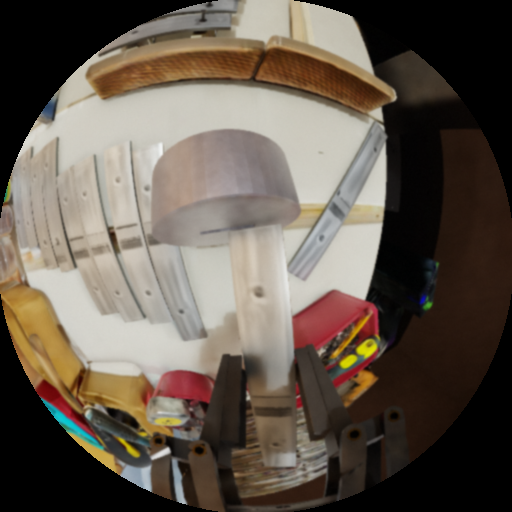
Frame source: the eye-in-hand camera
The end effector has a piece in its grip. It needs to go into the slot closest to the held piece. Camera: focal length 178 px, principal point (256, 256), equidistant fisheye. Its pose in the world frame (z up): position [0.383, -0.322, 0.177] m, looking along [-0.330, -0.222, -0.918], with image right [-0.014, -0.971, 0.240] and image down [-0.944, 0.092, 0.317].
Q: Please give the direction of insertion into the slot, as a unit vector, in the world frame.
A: [0.89, 0.06, -0.44]
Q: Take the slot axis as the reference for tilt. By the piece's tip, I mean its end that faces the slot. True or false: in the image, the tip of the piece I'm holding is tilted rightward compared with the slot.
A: True
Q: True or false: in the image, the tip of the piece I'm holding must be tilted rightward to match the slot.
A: False
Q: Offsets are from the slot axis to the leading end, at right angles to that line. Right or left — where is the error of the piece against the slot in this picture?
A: Right
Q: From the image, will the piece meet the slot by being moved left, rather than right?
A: Yes
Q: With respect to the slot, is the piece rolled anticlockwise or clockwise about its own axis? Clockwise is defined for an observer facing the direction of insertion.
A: anticlockwise
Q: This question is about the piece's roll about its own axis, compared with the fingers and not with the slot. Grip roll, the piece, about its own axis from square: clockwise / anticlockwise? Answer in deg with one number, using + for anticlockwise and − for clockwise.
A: 10
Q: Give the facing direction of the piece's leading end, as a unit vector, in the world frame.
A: [0.91, 0.00, -0.41]
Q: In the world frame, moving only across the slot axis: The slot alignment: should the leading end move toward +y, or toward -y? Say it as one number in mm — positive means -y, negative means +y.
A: -16
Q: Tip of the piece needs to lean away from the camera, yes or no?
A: Yes
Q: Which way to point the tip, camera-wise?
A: Away from the camera.
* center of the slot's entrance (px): (227, 229)
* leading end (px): (254, 228)
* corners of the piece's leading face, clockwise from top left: (227, 232), (281, 223), (281, 225), (230, 233)
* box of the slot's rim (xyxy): [199, 224, 255, 234]
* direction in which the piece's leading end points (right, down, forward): [-0.11, -0.99, 0.07]
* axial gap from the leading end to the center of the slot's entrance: 3 mm
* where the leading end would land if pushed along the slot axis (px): (253, 224)
